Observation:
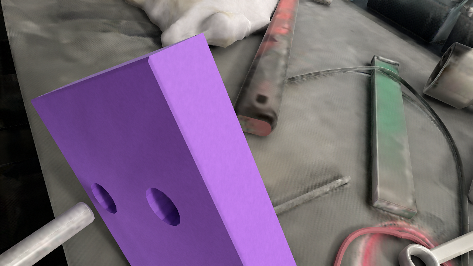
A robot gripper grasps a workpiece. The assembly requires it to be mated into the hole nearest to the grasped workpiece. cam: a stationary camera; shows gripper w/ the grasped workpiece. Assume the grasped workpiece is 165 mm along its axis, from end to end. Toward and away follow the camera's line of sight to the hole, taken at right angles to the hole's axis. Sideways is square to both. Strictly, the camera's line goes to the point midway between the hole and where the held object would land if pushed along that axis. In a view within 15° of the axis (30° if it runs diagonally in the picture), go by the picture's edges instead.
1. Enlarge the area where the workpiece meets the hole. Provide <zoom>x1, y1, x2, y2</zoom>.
<zoom>0, 106, 160, 266</zoom>
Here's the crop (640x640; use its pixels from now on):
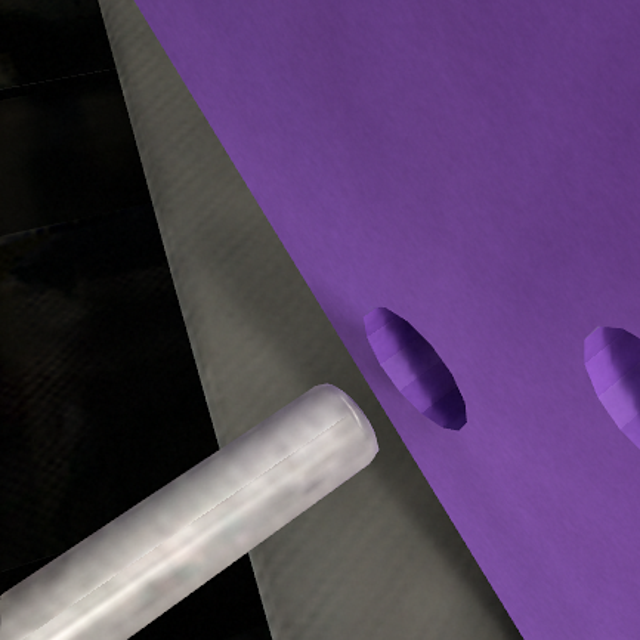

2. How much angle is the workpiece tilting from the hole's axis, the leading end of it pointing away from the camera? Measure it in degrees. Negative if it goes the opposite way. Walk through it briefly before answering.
Leading end at (355, 416)
20 mm back along its center line: (152, 554)
If it were straight, that would be at (159, 560)
The difference has a component of 2.1 px away from the camera
At about 2.05 px/mm, that's 2.1 / 2.05 = 1.0 mm
Its rear end leans asin(1.0 / 20) = 3° that way, so its leading end points toward the camera
Answer: -3

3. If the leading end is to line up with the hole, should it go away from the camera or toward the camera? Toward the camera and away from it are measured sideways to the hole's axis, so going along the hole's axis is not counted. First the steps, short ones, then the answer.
Leading end at (355, 416), hole at (414, 369)
Gap along the axis ≈ 6.0 mm
Pushed straight in, it lands at (407, 378)
Its miss has a component of 11.5 px away from the camera
Scale that way ≈ 3.53 px/mm
Offset = 11.5 / 3.53 = 3.3 mm
Answer: toward

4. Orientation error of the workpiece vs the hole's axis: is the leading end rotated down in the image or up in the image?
down

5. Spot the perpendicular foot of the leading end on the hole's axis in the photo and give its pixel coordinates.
(362, 407)
